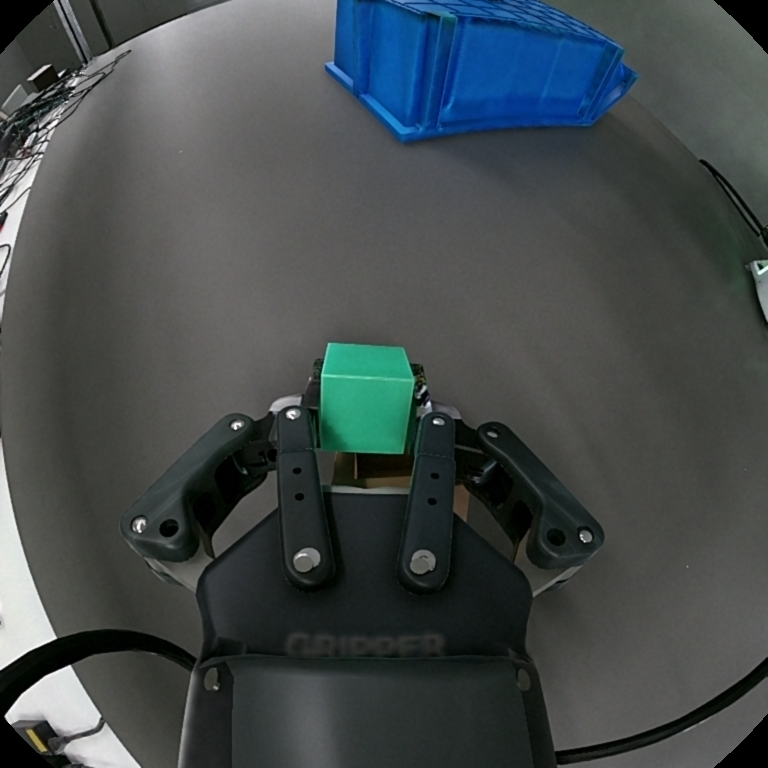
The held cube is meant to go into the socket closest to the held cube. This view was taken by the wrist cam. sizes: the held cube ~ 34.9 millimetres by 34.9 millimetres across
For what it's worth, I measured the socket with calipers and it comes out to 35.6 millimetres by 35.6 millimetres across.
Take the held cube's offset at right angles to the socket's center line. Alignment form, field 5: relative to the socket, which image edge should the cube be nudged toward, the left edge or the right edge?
Right edge
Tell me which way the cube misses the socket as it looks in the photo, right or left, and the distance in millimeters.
Left, 14.0 millimeters
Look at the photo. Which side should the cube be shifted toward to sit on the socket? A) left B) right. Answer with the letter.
B
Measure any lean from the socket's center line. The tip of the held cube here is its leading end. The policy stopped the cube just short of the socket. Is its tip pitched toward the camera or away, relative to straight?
Its tip is pitched away from the camera.
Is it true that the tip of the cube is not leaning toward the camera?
Yes
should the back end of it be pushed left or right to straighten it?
left
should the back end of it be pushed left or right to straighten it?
left
